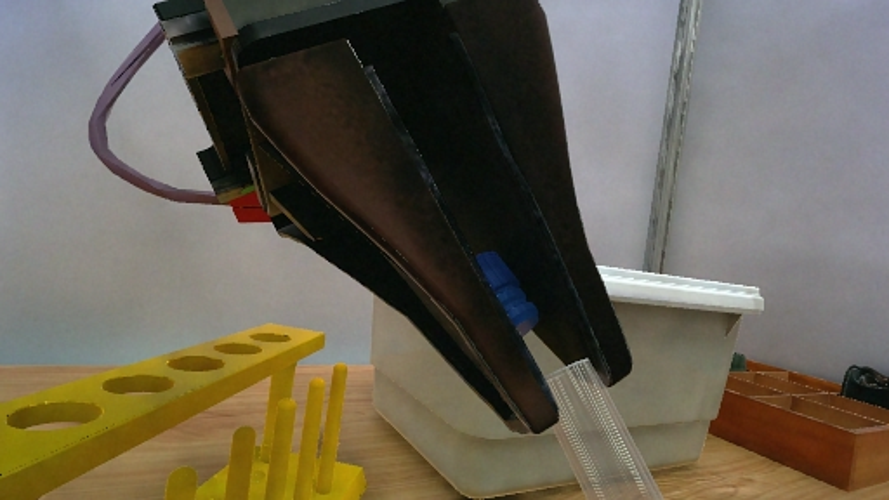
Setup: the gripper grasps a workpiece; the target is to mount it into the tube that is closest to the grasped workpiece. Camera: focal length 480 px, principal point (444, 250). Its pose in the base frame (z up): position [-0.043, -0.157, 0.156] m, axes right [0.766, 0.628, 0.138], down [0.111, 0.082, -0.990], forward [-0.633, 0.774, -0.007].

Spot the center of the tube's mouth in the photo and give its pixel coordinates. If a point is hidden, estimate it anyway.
(561, 371)
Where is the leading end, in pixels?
(520, 331)
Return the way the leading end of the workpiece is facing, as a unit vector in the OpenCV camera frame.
[0.53, 0.70, -0.48]
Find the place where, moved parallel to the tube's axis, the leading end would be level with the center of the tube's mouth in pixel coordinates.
(544, 380)
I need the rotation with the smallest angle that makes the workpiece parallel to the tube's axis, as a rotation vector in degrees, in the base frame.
[-1, 13, -1]
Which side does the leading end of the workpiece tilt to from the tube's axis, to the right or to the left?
right
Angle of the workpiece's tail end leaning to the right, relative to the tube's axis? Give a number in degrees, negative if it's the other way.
-12
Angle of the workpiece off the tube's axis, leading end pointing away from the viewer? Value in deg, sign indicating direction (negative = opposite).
-5
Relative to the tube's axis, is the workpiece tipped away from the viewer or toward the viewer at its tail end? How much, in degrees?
5° away
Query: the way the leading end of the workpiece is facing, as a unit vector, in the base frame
[0.79, 0.02, -0.62]
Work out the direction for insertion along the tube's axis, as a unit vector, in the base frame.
[0.63, 0.00, -0.78]
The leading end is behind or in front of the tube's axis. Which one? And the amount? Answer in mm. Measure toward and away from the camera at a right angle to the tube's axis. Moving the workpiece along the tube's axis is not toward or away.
Unclear from this view: somewhere between 3 mm in front and 13 mm behind. A closer look or another angle would help.
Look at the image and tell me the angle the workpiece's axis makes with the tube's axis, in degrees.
13
